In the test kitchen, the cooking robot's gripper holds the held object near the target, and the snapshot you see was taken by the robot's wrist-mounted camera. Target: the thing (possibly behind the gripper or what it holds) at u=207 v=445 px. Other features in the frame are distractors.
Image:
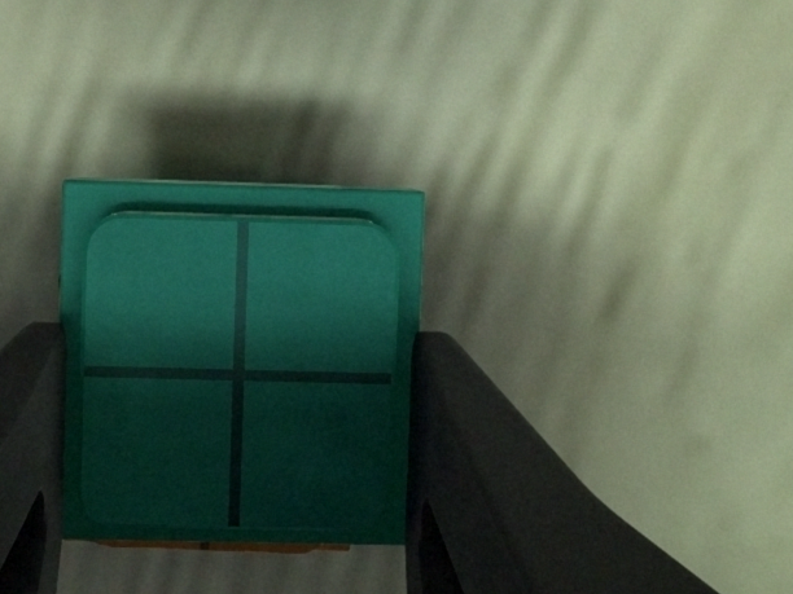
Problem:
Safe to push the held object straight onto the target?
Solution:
No. Tilt the held object's tail end 19° farther from the camera, pivoting on its leading end. Shift the held object 2 mm left and 14 mm farther from the camera. Then push it straight on.
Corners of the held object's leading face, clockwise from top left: (76, 176), (413, 188), (400, 517), (68, 511)
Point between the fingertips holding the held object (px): (240, 378)
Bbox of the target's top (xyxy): [74, 322, 347, 559]
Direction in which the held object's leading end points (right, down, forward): [-0.05, -0.05, 1.00]
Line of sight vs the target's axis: 32°
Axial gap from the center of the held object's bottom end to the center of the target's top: 6 mm
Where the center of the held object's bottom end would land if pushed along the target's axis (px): (243, 322)
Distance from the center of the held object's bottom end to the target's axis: 15 mm
